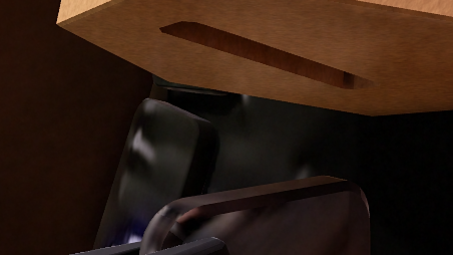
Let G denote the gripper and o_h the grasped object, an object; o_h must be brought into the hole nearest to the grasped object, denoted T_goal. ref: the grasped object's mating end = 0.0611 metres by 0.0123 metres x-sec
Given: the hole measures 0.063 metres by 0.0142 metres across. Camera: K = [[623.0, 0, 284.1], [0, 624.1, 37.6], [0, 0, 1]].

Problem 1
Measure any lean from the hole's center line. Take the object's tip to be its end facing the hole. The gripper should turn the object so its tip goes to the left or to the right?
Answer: So the tip goes to the right.
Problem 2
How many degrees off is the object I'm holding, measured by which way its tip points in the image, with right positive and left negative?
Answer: -5°
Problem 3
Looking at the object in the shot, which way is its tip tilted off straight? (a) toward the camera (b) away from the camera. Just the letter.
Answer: a
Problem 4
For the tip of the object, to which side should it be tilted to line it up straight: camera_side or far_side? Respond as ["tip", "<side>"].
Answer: ["tip", "far_side"]
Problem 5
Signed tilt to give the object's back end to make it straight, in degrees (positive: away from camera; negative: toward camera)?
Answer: -15°
